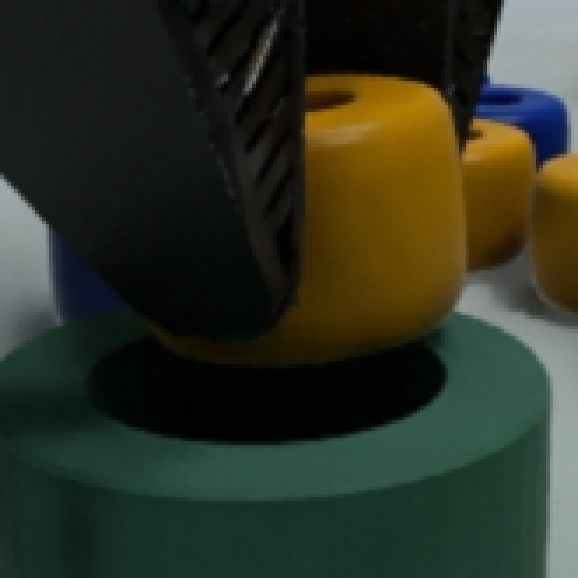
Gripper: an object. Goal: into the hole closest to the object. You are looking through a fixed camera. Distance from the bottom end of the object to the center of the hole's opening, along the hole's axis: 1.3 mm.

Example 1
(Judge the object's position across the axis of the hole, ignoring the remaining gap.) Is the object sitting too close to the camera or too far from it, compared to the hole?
Too far
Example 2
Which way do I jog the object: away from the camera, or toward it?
toward
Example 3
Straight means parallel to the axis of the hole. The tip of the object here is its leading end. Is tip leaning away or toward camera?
toward
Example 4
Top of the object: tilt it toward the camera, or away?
Toward
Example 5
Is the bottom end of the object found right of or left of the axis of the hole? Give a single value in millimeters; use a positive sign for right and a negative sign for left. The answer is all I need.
3.4
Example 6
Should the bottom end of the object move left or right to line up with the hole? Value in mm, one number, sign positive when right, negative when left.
-3.4
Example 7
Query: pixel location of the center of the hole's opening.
(267, 375)
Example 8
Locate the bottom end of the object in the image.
(307, 321)
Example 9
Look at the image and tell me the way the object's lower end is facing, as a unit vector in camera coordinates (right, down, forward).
[0.07, 0.95, 0.30]
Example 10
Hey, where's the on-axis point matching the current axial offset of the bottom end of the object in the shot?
(267, 360)
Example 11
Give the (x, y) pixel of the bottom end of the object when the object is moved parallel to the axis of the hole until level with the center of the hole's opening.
(308, 335)
